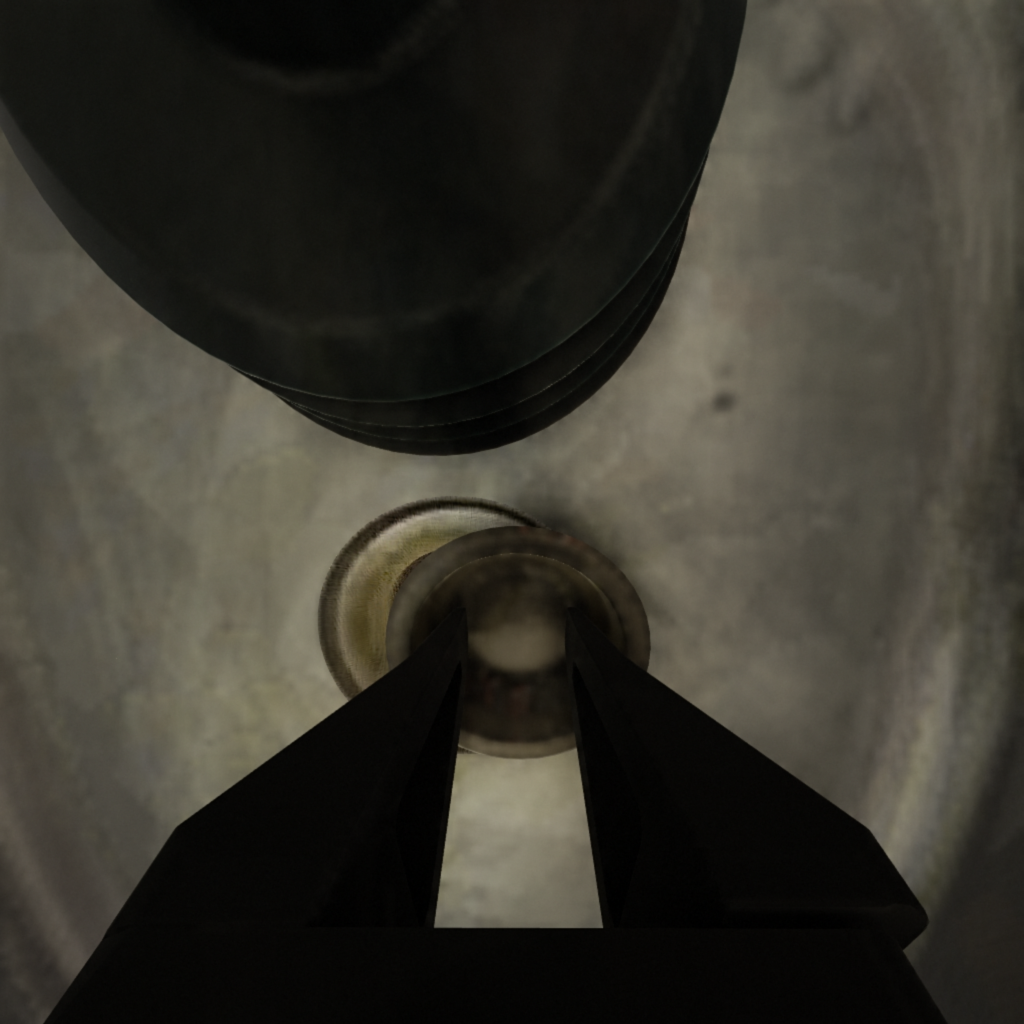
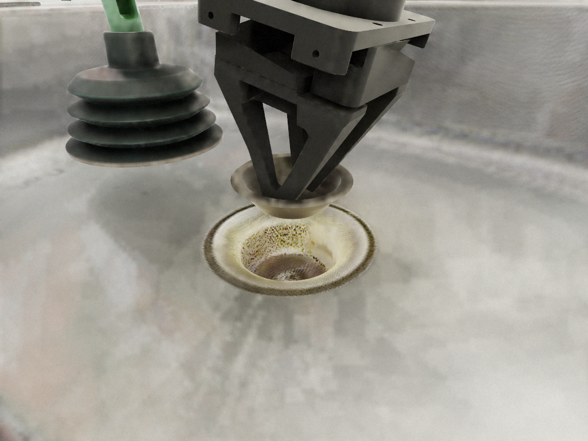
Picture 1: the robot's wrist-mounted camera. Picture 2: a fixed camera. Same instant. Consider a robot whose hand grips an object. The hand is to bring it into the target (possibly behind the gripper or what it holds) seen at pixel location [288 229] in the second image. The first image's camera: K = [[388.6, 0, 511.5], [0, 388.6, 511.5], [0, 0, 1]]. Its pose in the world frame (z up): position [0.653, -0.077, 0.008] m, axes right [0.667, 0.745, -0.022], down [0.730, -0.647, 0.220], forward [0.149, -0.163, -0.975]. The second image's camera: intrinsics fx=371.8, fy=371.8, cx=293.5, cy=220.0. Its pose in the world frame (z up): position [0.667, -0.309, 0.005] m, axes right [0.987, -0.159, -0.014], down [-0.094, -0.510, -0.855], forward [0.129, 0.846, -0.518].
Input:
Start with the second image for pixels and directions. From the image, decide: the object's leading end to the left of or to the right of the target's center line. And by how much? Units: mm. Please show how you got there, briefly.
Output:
Leading end at [291, 202], target at [288, 229]
Gap along the axis ≈ 3.3 mm
Pushed straight in, it lands at [291, 207]
Its miss has a component of 3.9 px right
Scale that way ≈ 1.75 px/mm
Offset = 3.9 / 1.75 = 2.2 mm
Answer: Right, 2.2 mm
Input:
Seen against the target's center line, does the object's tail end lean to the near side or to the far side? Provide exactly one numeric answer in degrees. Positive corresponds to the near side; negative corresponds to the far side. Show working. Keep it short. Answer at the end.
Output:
If it were straight, the object would be seen about 62° from end-on
It's seen about 60° from end-on
Its tail end leans 62 - 60 = 2° to the near side, so its leading end points to the far side
Answer: 2
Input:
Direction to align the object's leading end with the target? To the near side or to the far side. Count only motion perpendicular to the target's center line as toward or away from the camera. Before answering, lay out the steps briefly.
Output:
The second image: leading end at [291, 202], target at [288, 229]
The first image: leading end at [517, 619], target at [450, 647]
Let g be the gap along the axis, d the offset away from the second image's camera, and s the offset to the right in the second image
s ≈ 2.2 mm
In the second image it looks 16.0 mm out along the axis: 0.84 g + 0.54 d = 16.0
In the first image it looks -13.1 mm out along the axis: 0.55 g - 0.65 d + 0.52 s = -13.1
Solving: g = 3.2 mm, d = 24.6 mm
Answer: Near side
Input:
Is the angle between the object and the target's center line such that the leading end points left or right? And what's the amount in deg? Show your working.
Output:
Leading end at [291, 202]
10 mm back along its center line: [291, 187]
If it were straight, that would be at [291, 187]
The difference has a component of 0.4 px right
At about 1.72 px/mm, that's 0.4 / 1.72 = 0.2 mm
Its tail end leans asin(0.2 / 10) = 1° that way, so its leading end points left
Answer: Left, 1°
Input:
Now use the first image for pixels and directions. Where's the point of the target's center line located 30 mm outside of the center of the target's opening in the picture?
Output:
[428, 715]
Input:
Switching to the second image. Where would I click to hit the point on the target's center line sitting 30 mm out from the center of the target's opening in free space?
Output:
[287, 179]
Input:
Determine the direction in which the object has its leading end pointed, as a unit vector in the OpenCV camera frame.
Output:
[-0.01, 0.84, 0.54]
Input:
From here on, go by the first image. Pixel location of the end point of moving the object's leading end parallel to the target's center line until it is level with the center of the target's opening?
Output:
[517, 614]
